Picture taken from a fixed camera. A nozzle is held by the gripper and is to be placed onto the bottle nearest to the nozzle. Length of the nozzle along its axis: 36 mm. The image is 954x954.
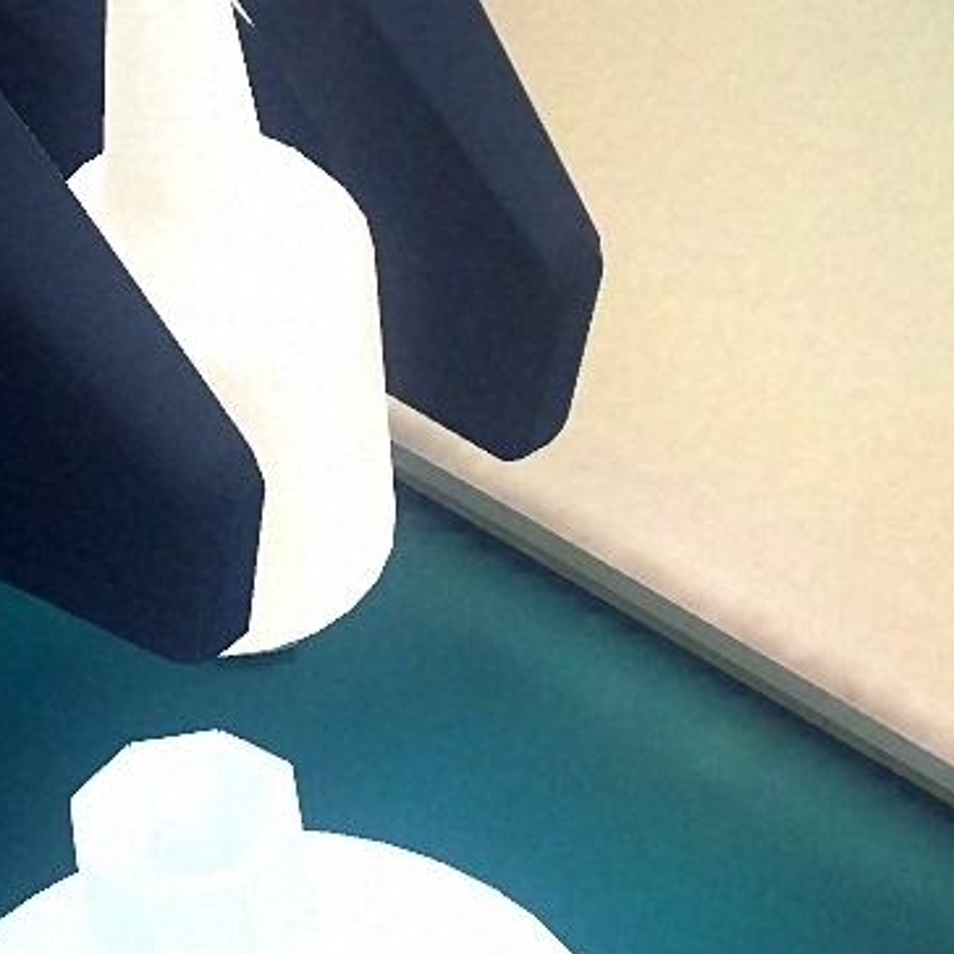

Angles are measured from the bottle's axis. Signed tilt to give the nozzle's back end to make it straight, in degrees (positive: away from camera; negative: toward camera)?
+8°
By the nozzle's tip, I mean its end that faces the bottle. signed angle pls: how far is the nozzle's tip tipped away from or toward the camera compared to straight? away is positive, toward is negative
+8°
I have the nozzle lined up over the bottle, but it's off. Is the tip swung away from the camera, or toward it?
Away from the camera.
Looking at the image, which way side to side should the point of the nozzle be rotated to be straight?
Right
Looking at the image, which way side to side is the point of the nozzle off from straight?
Left
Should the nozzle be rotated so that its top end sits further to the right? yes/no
no
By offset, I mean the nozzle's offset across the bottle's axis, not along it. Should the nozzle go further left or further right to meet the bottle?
left
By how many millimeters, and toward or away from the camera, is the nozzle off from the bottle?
1.3 mm toward the camera.
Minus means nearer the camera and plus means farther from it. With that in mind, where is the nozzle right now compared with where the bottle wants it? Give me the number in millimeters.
-1.3 mm
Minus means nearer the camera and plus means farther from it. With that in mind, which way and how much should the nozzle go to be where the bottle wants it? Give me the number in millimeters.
+1.3 mm
